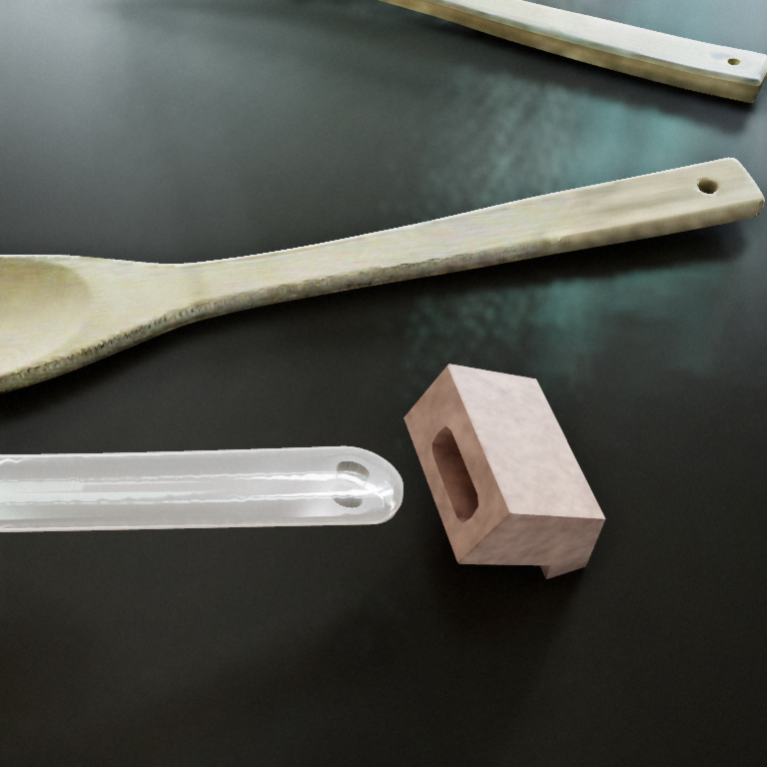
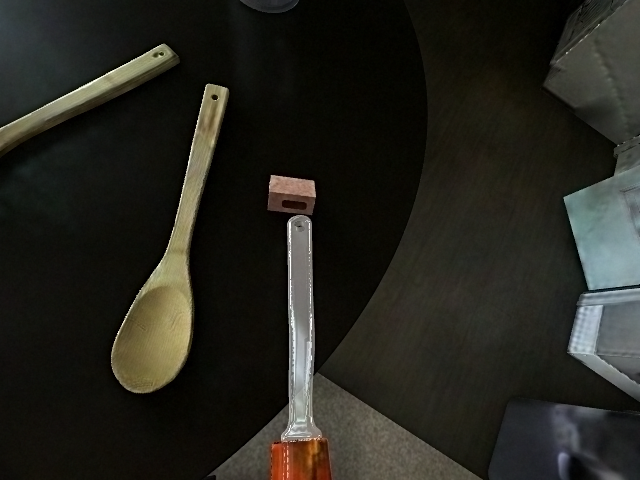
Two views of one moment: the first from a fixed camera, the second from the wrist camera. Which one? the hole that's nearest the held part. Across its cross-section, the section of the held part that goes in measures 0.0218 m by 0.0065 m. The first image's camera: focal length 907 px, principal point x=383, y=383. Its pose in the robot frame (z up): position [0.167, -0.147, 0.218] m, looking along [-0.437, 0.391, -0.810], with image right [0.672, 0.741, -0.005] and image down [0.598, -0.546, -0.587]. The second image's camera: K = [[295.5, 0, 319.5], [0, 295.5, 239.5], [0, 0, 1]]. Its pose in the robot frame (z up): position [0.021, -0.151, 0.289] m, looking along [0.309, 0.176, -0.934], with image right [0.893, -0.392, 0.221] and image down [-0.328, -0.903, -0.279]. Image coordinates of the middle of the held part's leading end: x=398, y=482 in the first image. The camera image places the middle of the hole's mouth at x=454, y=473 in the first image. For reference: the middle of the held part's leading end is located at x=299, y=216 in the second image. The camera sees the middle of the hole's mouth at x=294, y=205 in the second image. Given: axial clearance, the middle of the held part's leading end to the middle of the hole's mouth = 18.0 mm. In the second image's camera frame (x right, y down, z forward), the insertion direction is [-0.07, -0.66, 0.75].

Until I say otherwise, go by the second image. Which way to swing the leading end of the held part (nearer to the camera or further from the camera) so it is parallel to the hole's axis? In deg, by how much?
Further, 8 deg

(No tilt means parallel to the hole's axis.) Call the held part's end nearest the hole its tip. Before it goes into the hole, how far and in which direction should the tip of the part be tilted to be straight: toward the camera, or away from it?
8° away from the camera

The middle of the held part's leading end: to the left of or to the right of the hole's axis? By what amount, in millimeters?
Right, 4 mm

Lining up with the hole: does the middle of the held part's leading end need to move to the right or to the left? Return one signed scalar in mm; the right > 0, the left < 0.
-4

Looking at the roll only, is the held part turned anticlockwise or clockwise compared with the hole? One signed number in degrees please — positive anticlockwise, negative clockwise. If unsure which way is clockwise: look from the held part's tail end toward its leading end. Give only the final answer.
17

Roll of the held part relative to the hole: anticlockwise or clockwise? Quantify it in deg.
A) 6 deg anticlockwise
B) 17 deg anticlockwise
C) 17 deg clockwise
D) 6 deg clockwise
B
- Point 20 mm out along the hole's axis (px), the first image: x=384, y=467
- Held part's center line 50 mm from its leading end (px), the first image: x=175, y=491
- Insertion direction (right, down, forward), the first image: [0.82, 0.12, 0.56]
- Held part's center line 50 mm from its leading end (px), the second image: x=300, y=261
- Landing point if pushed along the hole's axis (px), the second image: x=299, y=205
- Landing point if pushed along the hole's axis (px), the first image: x=461, y=487

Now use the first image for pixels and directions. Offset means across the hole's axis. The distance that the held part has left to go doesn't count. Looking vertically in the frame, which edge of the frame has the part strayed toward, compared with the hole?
The bottom edge

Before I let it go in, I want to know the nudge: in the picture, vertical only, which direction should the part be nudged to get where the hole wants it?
Up
